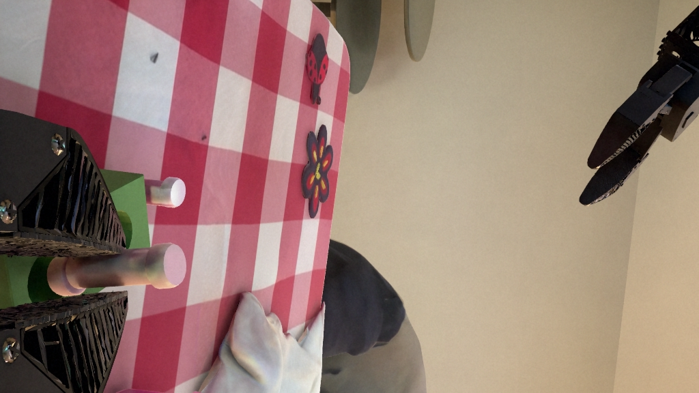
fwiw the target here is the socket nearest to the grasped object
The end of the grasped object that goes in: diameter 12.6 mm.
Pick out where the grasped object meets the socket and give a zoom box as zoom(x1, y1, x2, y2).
zoom(0, 170, 210, 380)
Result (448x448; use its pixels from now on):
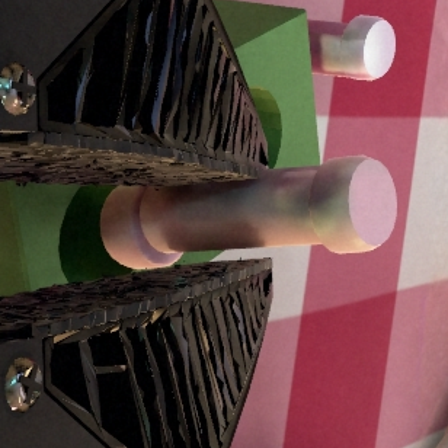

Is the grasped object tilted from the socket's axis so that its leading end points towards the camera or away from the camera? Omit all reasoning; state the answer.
Away

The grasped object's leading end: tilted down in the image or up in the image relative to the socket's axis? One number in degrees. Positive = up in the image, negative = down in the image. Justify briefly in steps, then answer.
Leading end at (129, 224)
30 mm back along its center line: (313, 209)
If it were straight, that would be at (319, 257)
The difference has a component of 46.0 px up in the image
At about 7.65 px/mm, that's 46.0 / 7.65 = 6.0 mm
Its tail end leans asin(6.0 / 30) = 12° that way, so its leading end points down in the image
Answer: -12

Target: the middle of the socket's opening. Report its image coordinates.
(106, 231)

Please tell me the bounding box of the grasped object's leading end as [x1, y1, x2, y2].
[95, 178, 161, 270]

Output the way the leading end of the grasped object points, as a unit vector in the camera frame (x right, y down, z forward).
[-0.95, 0.10, 0.31]

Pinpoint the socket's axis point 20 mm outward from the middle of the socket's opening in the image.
(229, 253)

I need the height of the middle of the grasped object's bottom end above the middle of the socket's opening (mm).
3.6 mm

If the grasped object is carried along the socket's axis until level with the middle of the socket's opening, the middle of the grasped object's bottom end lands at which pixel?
(108, 220)

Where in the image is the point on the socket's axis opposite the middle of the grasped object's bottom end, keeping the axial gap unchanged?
(127, 235)

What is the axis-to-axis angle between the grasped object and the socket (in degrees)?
13°
